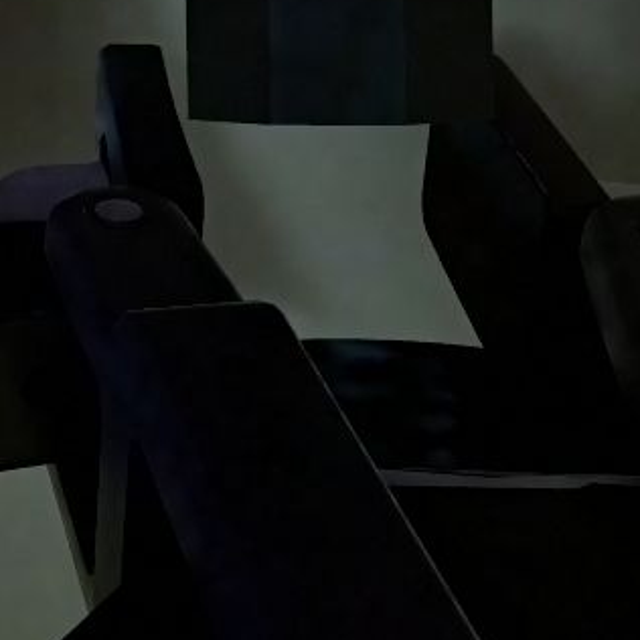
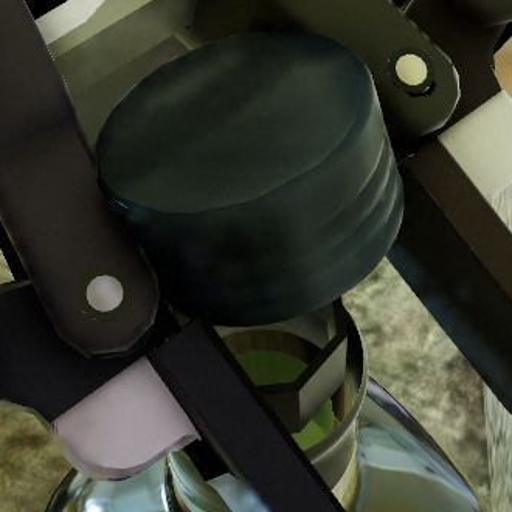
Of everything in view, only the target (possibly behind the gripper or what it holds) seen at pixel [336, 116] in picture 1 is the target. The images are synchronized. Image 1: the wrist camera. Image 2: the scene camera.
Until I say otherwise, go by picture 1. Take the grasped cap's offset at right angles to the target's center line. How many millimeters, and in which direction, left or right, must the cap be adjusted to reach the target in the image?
1.8 mm, left

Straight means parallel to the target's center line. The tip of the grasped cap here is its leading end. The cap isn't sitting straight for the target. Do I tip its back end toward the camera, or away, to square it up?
Away

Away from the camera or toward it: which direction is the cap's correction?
Toward the camera.

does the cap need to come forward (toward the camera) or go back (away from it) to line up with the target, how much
forward, 3.1 mm

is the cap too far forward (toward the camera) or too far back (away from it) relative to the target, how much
too far back, 3.1 mm
